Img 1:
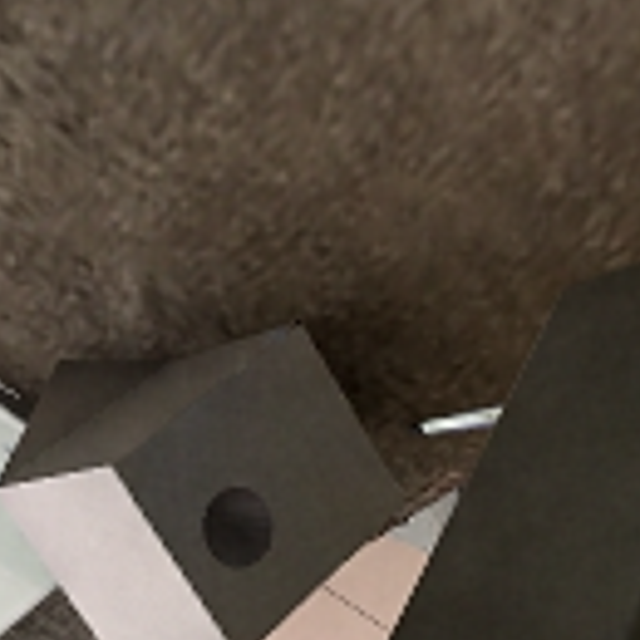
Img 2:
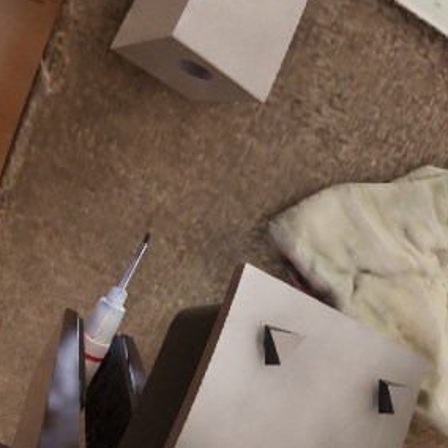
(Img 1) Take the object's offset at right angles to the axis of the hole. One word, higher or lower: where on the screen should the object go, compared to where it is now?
lower

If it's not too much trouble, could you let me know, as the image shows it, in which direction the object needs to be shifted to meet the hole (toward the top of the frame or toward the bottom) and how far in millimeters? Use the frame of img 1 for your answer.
Toward the bottom of the frame, 10 mm

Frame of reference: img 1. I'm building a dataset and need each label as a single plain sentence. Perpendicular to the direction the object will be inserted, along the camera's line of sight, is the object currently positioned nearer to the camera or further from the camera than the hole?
It is positioned nearer to the camera.

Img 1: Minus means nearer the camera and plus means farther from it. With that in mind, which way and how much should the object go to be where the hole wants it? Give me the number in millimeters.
+5 mm

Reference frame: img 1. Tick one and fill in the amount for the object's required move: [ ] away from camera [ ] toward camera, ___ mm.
Away from camera, 5 mm
